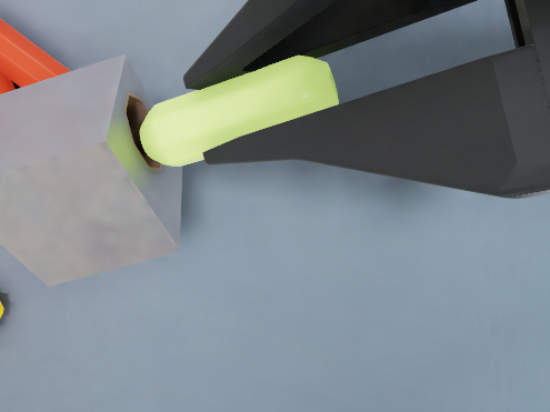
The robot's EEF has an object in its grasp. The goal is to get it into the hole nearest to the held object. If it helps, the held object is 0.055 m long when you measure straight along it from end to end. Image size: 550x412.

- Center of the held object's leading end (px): (150, 141)
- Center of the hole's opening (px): (145, 132)
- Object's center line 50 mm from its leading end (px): (316, 89)
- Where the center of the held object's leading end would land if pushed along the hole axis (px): (146, 143)
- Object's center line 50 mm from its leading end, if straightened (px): (318, 91)
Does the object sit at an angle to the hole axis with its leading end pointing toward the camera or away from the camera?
Away
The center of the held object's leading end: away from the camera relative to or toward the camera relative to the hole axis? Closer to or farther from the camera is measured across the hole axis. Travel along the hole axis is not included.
Toward
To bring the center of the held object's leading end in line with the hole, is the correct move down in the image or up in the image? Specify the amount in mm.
Up, 3.0 mm
